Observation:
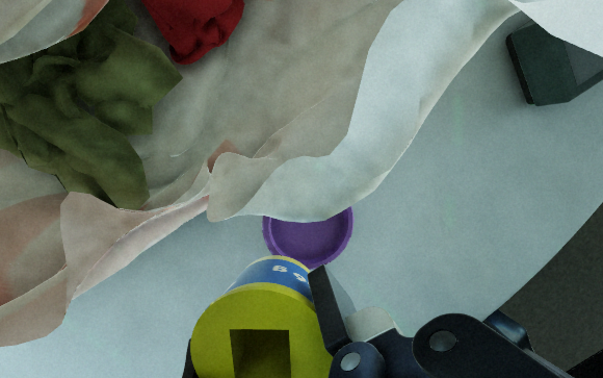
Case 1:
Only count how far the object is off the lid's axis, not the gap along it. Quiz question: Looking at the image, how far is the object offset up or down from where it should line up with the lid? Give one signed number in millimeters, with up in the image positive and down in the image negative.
-25.2 mm

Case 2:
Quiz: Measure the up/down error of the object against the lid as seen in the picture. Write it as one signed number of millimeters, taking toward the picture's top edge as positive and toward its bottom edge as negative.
-25.2 mm

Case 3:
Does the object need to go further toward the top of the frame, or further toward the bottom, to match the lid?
Further toward the top

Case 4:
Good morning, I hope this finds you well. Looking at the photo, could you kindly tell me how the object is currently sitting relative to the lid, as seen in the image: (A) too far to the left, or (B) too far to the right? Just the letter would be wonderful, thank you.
A

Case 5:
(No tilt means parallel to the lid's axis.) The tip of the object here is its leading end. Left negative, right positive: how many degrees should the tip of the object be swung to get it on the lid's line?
-12°

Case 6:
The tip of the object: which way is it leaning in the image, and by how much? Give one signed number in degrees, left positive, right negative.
-12°

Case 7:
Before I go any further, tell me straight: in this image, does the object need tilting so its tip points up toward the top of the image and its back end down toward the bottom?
No

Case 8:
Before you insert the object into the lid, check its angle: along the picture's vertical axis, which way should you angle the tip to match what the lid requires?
Down
